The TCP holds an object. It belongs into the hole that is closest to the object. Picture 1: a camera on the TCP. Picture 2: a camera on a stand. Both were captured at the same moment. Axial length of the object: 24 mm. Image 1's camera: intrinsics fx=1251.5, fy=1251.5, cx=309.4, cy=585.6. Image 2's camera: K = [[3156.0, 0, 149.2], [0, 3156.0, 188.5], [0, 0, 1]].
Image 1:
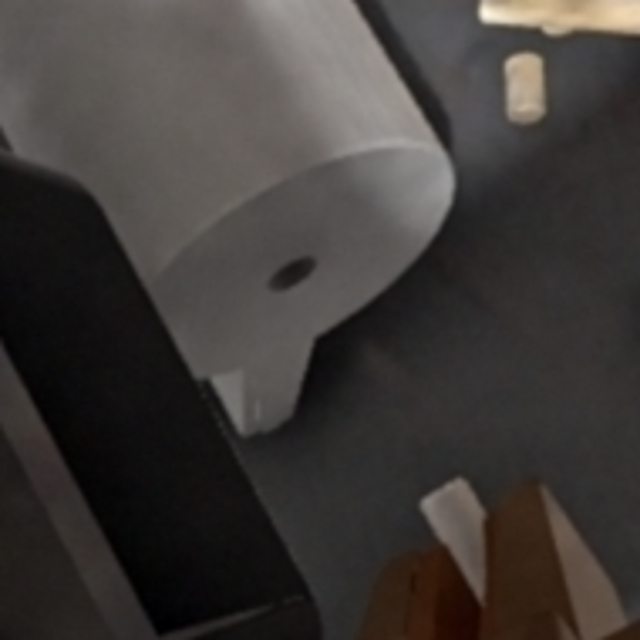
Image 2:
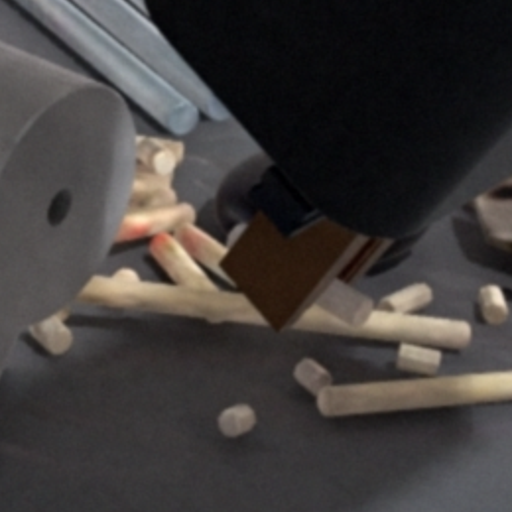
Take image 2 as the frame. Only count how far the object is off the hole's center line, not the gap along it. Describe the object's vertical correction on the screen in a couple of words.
Move it down

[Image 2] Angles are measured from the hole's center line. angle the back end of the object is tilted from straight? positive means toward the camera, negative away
-3°

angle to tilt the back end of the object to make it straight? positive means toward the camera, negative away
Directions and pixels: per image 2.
+3°

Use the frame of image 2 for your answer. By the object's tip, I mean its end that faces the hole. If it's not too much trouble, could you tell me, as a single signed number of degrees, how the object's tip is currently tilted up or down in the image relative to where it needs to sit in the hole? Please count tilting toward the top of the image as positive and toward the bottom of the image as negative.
+7°
